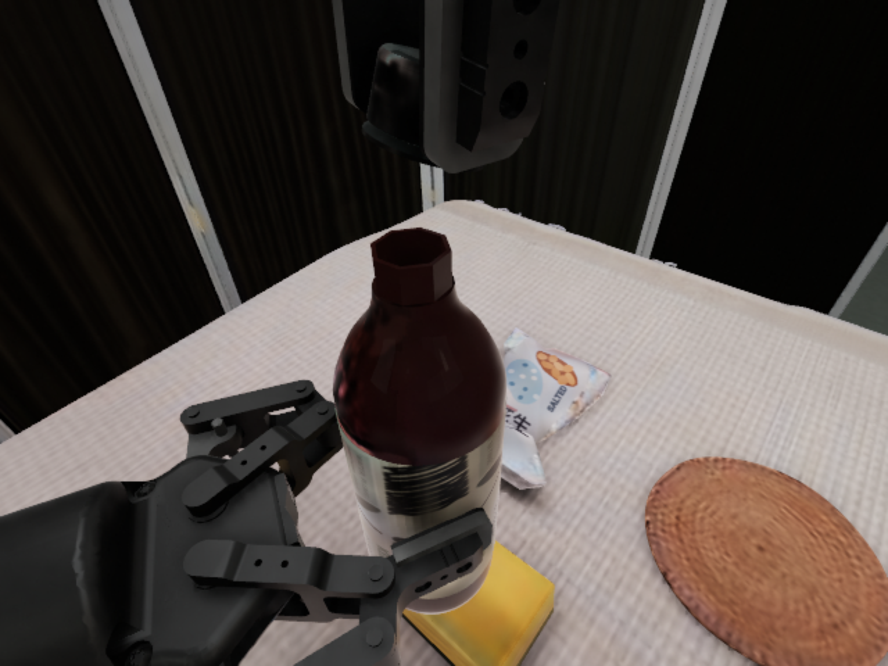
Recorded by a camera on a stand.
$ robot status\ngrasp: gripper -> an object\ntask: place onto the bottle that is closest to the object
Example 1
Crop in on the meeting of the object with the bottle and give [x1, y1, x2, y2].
[330, 80, 610, 360]
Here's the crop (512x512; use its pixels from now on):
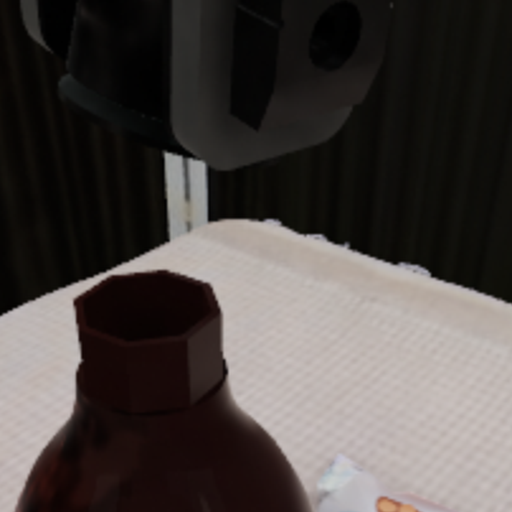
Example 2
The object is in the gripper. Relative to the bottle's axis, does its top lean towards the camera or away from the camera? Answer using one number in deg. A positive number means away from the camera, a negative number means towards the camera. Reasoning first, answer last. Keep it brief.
If it were straight, the object would be seen about 71° from end-on
It's seen about 77° from end-on
Its top leans 77 - 71 = 6° away from the camera, so its leading end points towards the camera
Answer: 6
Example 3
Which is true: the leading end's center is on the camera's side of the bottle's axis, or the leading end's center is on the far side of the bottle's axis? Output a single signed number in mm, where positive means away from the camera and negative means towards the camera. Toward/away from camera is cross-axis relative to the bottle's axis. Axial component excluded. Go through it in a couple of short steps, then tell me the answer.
Leading end at [172, 121], bottle at [147, 304]
Gap along the axis ≈ 29.8 mm
Pushed straight on, it lands at [182, 321]
Its miss has a component of 19.1 px towards the camera
Scale that way ≈ 3.42 px/mm
Offset = 19.1 / 3.42 = 5.6 mm
Answer: -5.6
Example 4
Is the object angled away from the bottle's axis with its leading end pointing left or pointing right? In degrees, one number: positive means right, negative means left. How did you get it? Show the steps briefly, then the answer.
Leading end at [172, 121]
10 mm back along its center line: [193, 39]
If it were straight, that would be at [168, 37]
The difference has a component of 24.9 px right
At about 8.19 px/mm, that's 24.9 / 8.19 = 3.0 mm
Its top leans asin(3.0 / 10) = 17° that way, so its leading end points left
Answer: -17
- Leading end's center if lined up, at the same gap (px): [131, 108]
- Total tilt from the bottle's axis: 18 deg
